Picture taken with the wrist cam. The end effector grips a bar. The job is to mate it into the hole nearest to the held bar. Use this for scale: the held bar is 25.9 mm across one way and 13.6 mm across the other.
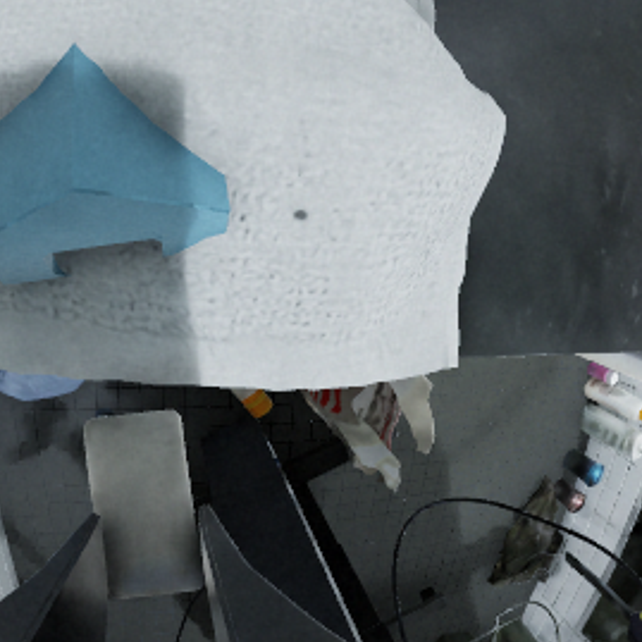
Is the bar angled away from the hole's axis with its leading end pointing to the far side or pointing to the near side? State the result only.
far side
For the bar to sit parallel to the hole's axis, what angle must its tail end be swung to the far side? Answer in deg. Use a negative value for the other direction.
3
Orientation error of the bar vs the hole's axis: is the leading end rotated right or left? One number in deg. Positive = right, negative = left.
-1
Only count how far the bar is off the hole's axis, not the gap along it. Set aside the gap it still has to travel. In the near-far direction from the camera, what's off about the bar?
It's too far from the camera.
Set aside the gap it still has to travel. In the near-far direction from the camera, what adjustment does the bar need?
Move it nearer the camera.
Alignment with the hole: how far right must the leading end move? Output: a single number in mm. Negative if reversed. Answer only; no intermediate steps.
-3.2
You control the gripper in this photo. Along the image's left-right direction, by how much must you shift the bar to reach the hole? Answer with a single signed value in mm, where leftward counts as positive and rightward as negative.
+3.2 mm
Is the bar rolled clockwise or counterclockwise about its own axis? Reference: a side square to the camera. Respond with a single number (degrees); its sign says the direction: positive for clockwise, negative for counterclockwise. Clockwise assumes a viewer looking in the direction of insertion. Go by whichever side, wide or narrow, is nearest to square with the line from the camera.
-6
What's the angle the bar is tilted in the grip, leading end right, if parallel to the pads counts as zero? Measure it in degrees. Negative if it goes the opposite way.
-3
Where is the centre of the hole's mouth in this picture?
(104, 258)
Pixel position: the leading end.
(131, 415)
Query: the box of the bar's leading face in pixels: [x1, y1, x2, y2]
[81, 406, 177, 422]
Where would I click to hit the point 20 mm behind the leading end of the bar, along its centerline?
(141, 490)
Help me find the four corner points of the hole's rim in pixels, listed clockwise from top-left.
(38, 254), (160, 237), (164, 262), (56, 277)
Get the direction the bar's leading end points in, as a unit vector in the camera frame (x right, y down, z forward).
[-0.15, -0.96, 0.22]
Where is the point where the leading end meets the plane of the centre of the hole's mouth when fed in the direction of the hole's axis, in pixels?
(119, 286)
